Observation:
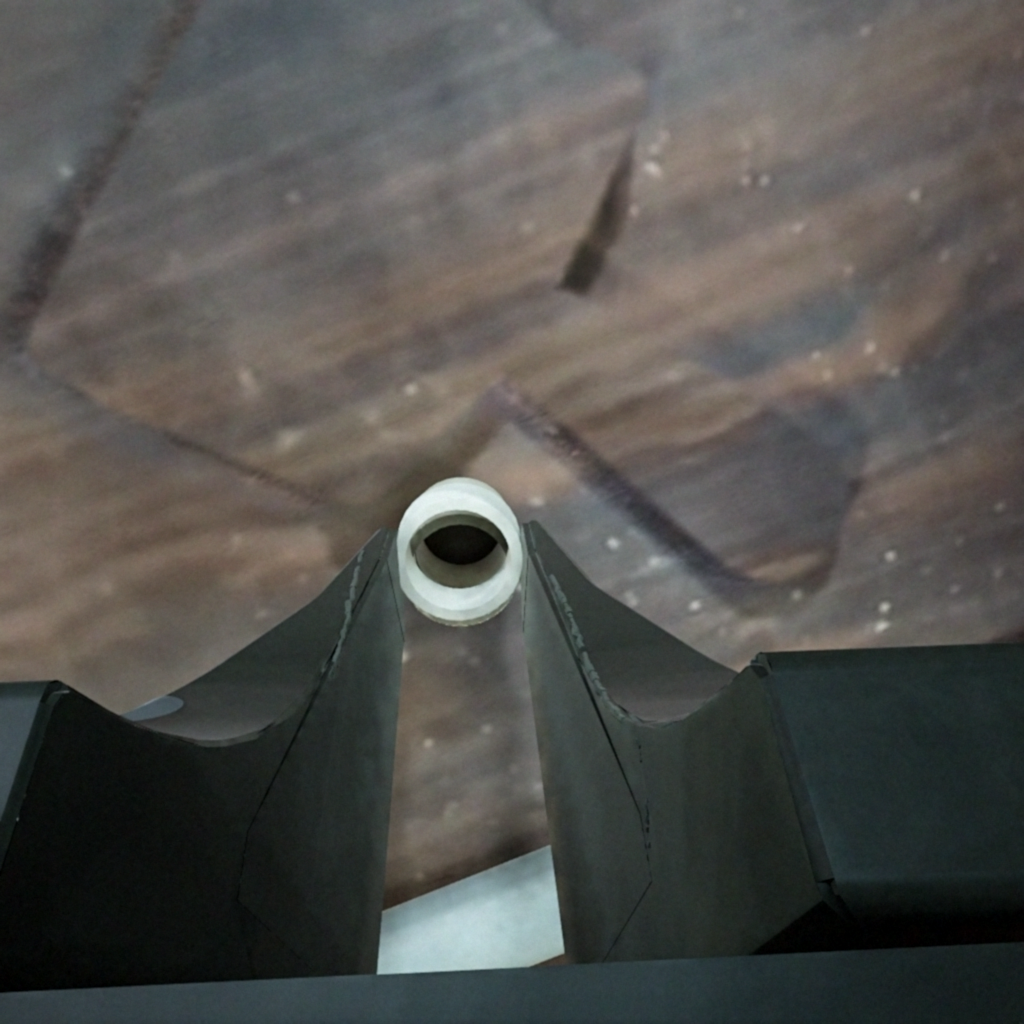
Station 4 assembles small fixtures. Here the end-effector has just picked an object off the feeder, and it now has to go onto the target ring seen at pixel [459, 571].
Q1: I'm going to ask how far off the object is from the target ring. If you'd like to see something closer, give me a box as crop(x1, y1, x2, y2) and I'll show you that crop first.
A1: crop(320, 350, 660, 690)
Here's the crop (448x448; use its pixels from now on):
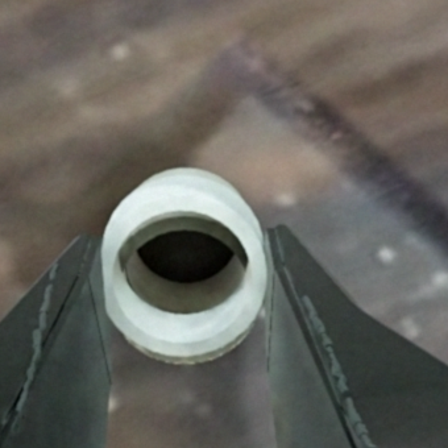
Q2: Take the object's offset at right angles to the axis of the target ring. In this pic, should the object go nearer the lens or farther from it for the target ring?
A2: Farther
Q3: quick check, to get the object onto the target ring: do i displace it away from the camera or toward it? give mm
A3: away from the camera, 6.0 mm
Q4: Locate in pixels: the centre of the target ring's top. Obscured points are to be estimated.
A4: x=184, y=291
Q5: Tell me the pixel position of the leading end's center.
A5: x=183, y=253
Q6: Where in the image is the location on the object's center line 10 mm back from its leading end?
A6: x=182, y=277
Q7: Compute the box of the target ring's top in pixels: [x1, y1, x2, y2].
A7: [105, 214, 263, 364]
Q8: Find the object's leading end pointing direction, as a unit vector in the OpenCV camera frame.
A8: [-0.04, -0.26, 0.96]
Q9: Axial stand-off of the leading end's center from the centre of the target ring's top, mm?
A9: 2.3 mm
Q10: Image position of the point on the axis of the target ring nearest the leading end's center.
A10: x=184, y=296
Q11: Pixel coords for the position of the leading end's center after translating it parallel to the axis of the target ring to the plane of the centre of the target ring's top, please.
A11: x=184, y=248
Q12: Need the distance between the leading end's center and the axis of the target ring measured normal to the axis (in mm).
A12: 6.0 mm
